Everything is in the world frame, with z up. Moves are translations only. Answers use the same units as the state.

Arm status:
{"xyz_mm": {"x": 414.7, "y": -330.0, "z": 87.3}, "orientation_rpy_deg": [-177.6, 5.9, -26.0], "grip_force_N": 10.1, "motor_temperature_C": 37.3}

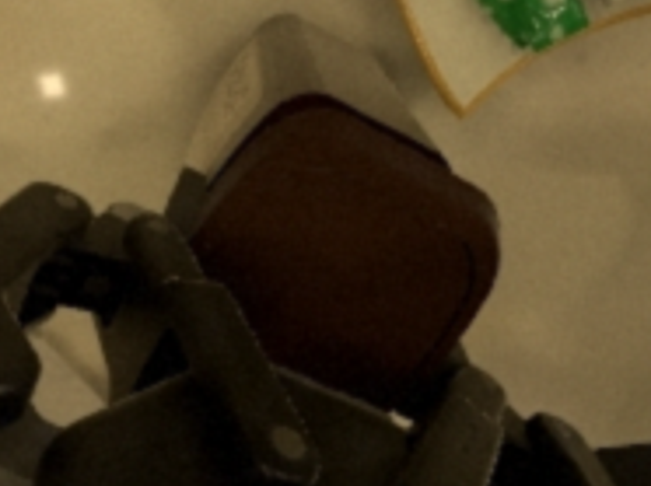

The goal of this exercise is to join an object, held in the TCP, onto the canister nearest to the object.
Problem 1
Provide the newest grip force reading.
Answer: 10.1 N
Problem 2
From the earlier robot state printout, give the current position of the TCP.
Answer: {"x": 414.7, "y": -330.0, "z": 87.3}
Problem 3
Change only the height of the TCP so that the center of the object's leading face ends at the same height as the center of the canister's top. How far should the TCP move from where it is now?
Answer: {"x": 0.0, "y": 0.0, "z": -18.2}
